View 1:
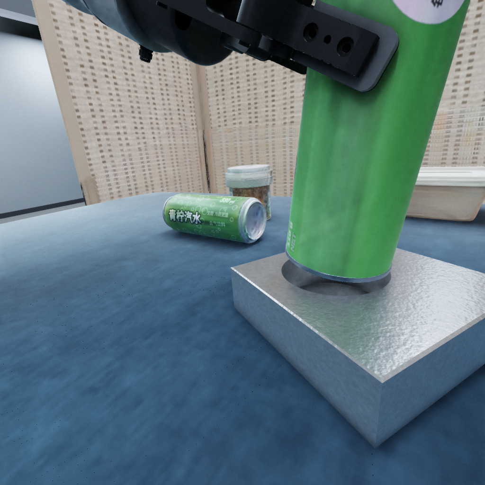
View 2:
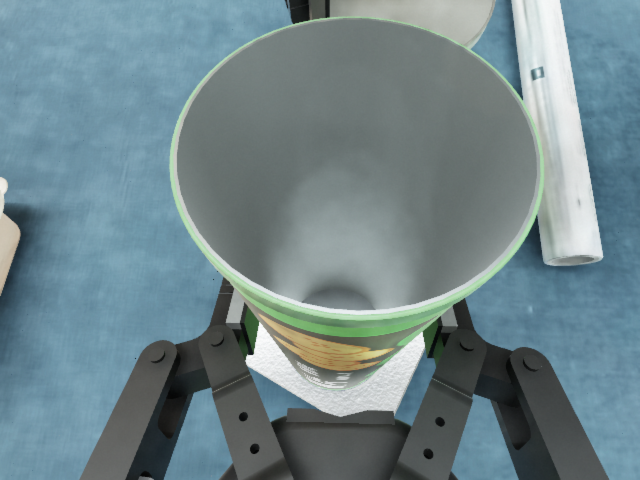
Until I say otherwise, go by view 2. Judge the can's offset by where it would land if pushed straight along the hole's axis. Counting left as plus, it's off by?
3.6 mm

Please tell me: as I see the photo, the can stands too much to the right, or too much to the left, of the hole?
Too much to the left

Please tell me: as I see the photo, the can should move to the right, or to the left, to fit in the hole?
To the right

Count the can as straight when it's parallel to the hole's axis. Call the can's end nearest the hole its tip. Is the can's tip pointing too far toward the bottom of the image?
Yes

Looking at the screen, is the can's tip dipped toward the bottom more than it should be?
Yes
